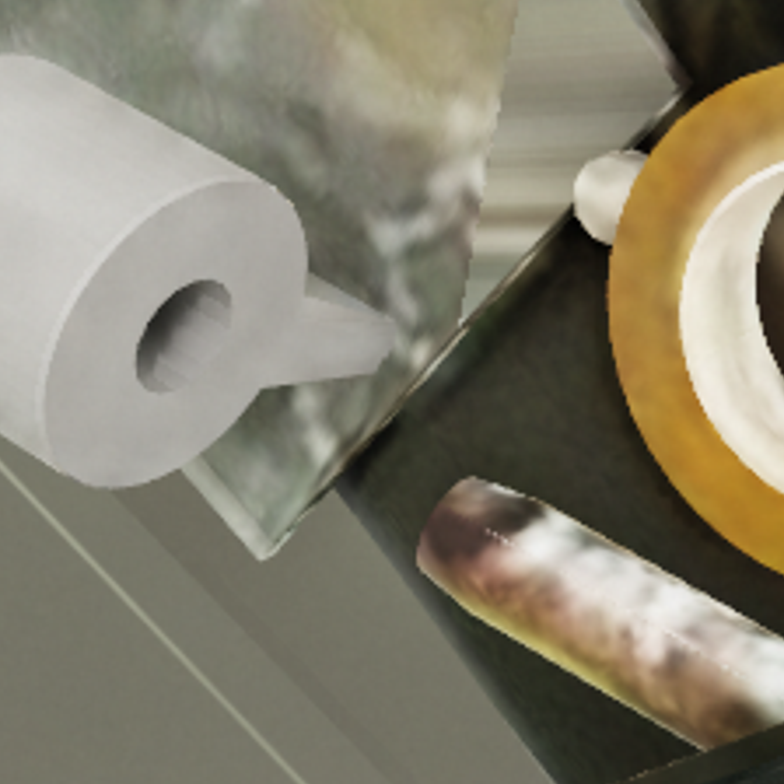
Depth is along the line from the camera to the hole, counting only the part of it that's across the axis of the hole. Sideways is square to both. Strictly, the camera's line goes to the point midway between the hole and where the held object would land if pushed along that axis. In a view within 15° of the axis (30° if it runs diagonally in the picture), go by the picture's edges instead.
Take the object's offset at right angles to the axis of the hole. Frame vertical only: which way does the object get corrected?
Toward the top
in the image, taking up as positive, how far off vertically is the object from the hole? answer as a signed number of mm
-2.0 mm
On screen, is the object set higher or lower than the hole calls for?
lower
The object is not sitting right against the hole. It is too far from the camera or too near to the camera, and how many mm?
Too near to the camera, by 4.0 mm.
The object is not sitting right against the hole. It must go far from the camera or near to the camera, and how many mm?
Far from the camera, by 4.0 mm.
